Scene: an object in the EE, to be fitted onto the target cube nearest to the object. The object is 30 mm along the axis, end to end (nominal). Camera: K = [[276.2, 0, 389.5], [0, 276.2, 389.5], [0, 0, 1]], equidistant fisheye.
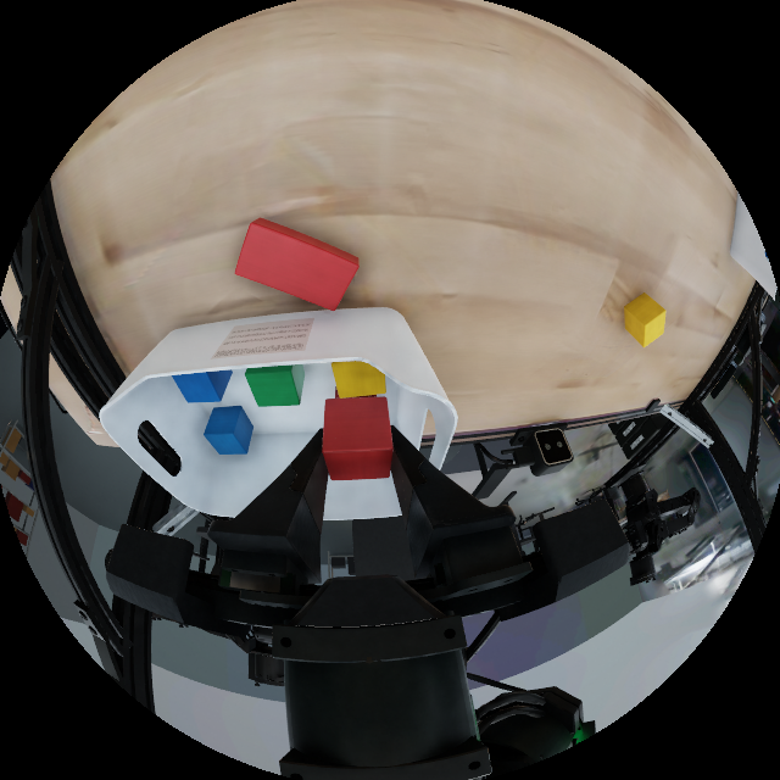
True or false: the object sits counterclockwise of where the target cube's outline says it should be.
False.
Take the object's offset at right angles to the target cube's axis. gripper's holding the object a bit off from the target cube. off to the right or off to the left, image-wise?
to the left
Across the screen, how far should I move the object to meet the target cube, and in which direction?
2.4 mm to the right
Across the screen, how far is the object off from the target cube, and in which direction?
2.4 mm to the left
